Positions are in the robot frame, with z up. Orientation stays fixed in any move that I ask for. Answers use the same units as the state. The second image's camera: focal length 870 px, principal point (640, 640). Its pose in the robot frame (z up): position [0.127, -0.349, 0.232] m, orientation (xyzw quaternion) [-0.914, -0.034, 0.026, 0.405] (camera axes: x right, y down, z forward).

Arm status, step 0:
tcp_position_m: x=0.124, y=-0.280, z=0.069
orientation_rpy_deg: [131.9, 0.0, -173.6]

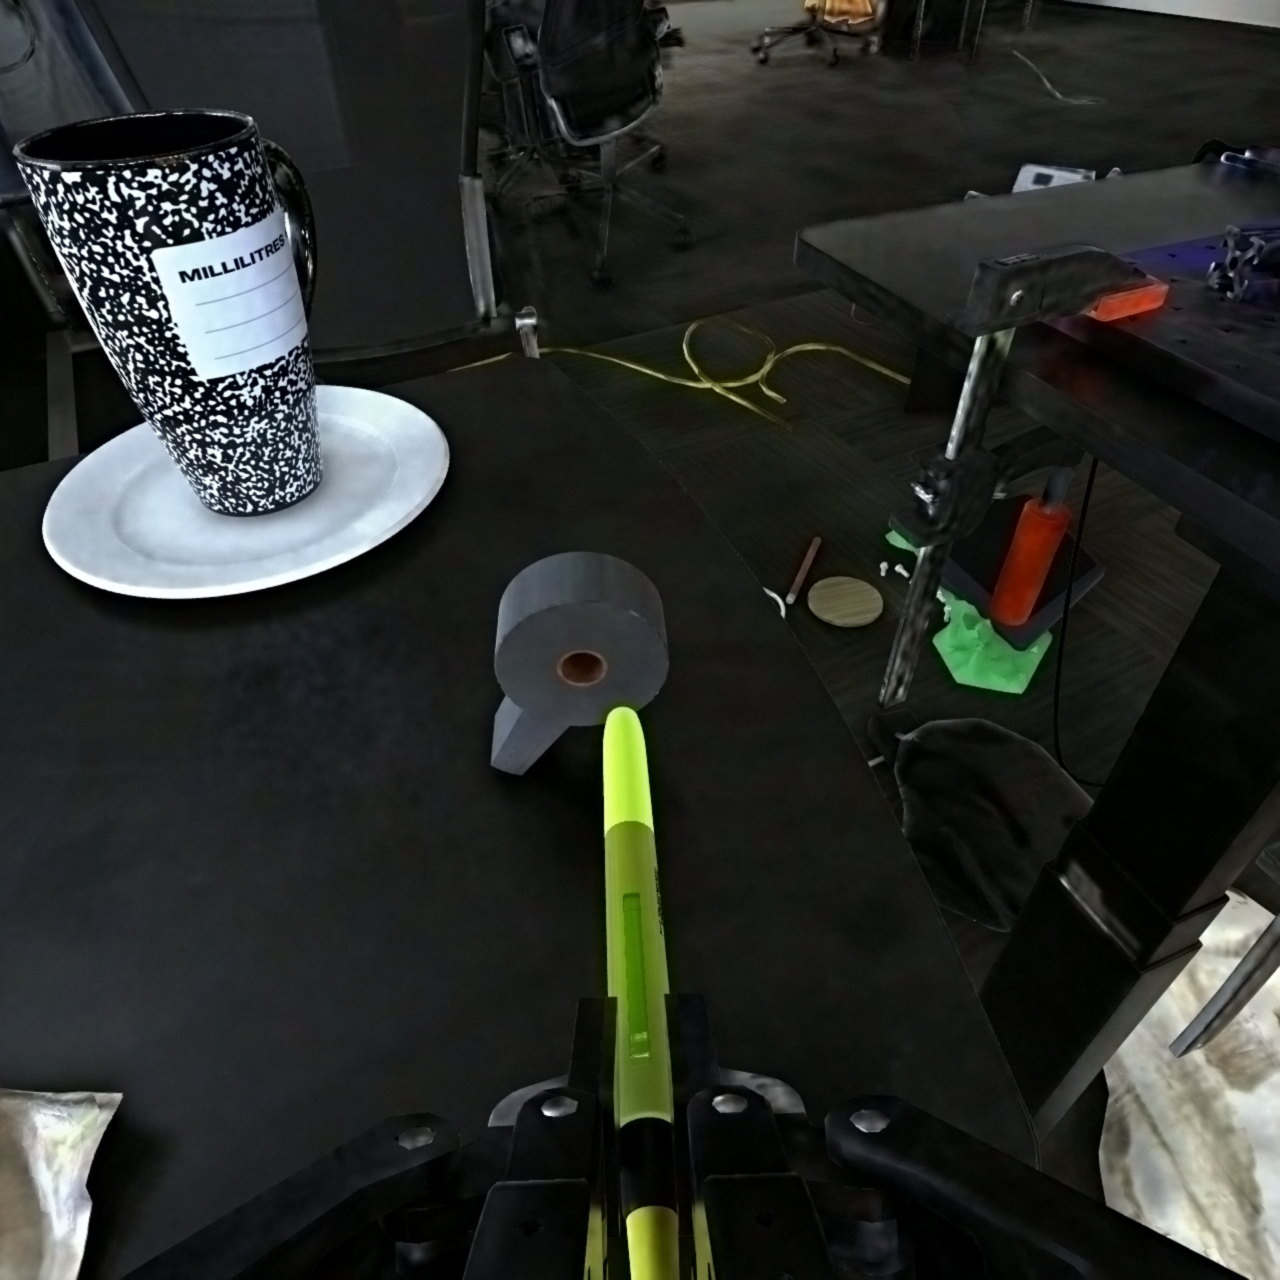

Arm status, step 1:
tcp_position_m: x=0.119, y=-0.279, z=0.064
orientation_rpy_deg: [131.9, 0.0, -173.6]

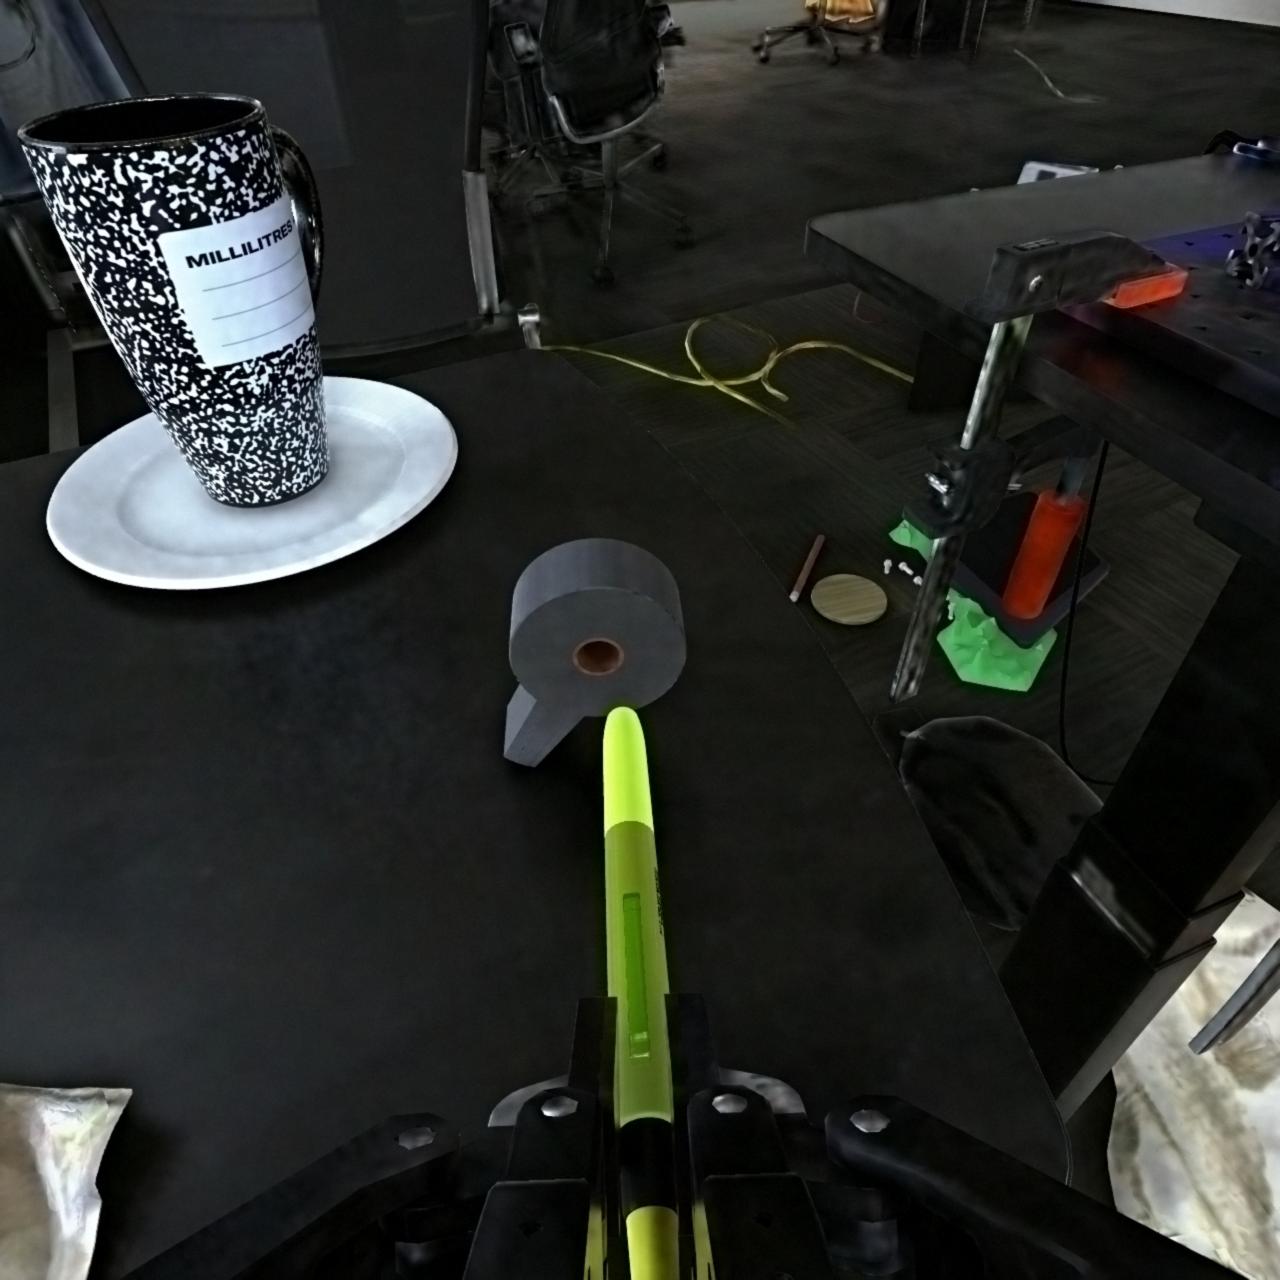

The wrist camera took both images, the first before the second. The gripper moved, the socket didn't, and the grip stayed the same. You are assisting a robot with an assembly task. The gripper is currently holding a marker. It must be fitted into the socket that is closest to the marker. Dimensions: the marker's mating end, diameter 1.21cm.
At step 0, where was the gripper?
x=0.124, y=-0.280, z=0.069
